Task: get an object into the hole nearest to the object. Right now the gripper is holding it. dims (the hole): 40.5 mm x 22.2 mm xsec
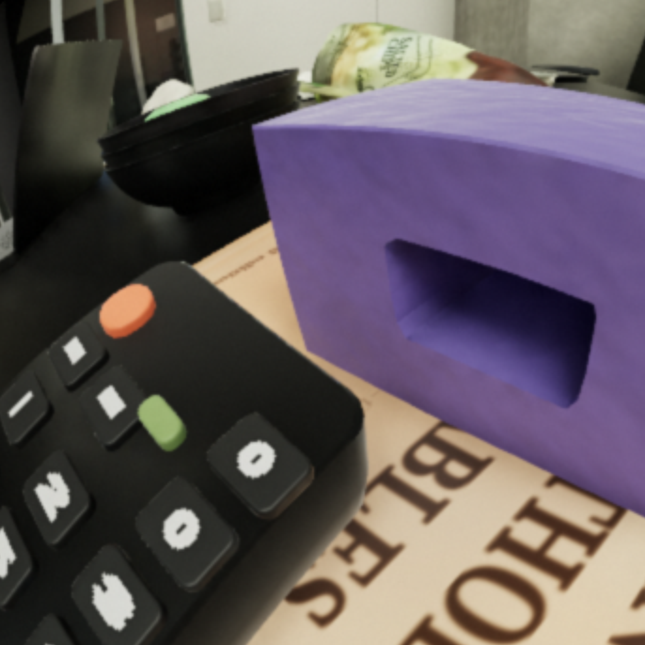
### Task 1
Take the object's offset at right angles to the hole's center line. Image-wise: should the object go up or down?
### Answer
Down

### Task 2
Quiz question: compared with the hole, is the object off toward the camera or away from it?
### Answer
Toward it

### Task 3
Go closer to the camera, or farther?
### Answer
Farther.
